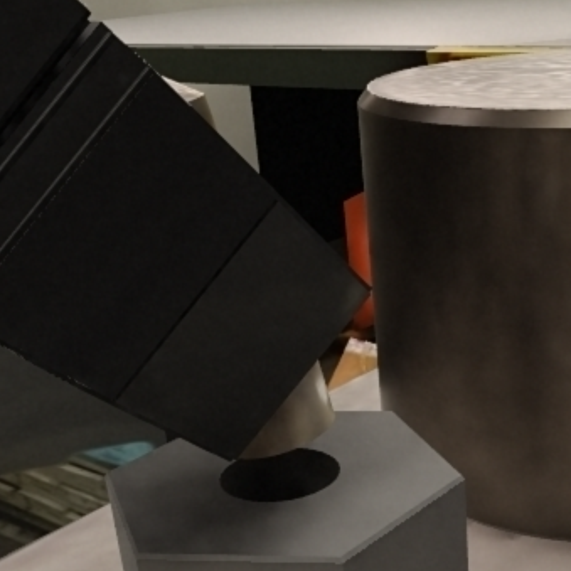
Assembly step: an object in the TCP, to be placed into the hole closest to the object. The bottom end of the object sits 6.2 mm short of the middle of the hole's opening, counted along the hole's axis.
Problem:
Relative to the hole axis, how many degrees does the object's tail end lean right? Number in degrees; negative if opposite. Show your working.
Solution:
Bottom at (278, 429)
30 mm back along its center line: (203, 204)
If it were straight, that would be at (251, 195)
The difference has a component of 48.4 px left
At about 8.65 px/mm, that's 48.4 / 8.65 = 5.6 mm
Its tail end leans asin(5.6 / 30) = 11° that way, so its bottom points right
Answer: -11
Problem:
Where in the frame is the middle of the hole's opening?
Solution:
(280, 473)
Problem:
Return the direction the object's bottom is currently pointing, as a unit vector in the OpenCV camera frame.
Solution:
[0.24, 0.87, 0.43]
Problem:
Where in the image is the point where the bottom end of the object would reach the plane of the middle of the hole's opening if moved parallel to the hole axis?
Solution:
(283, 472)
